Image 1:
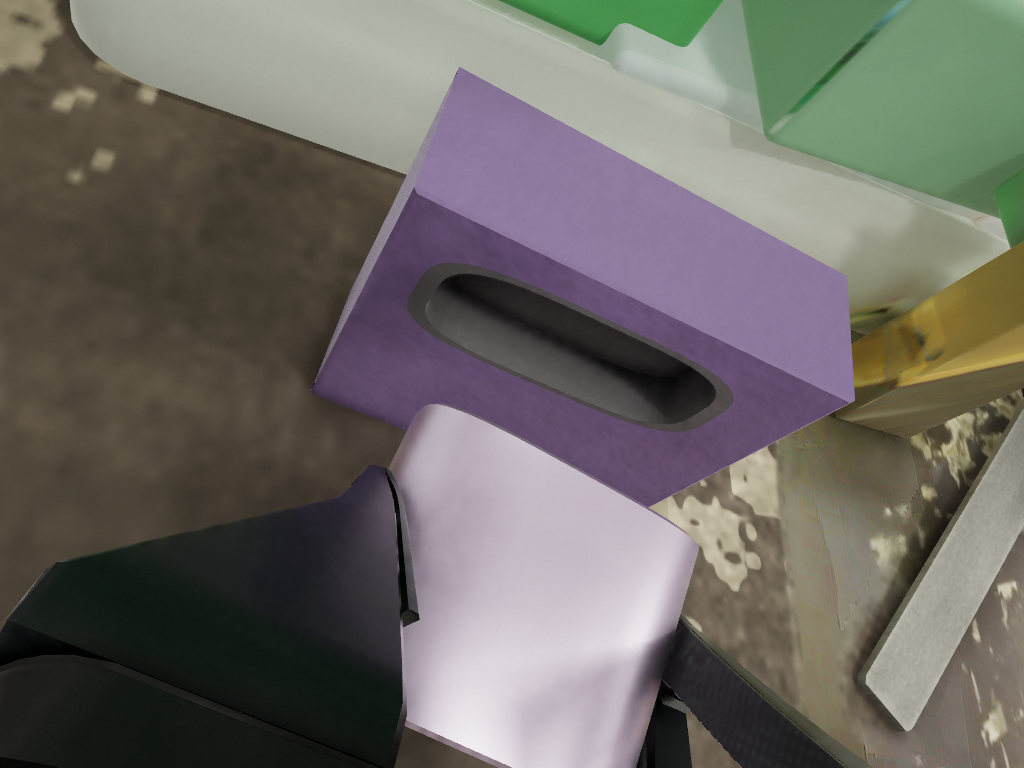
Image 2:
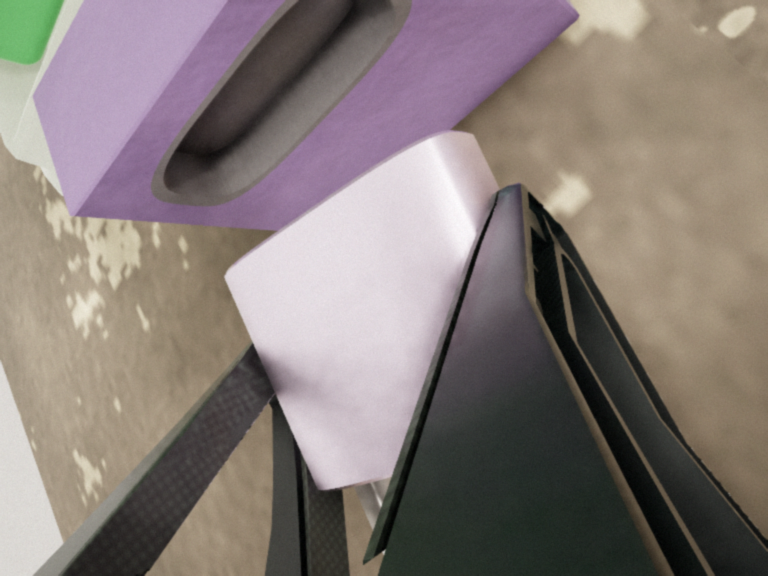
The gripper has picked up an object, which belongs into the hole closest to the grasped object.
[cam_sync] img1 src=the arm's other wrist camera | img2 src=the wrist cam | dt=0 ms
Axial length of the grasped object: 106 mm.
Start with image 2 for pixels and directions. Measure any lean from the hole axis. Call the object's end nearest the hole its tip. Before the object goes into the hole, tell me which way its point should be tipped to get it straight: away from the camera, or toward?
Away

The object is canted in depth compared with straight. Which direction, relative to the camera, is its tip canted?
Toward the camera

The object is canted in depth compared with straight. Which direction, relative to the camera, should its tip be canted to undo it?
Away from the camera

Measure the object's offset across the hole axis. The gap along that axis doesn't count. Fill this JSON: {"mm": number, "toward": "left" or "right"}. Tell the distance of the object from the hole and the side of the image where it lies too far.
{"mm": 2.6, "toward": "right"}

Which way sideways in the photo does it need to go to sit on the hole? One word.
left
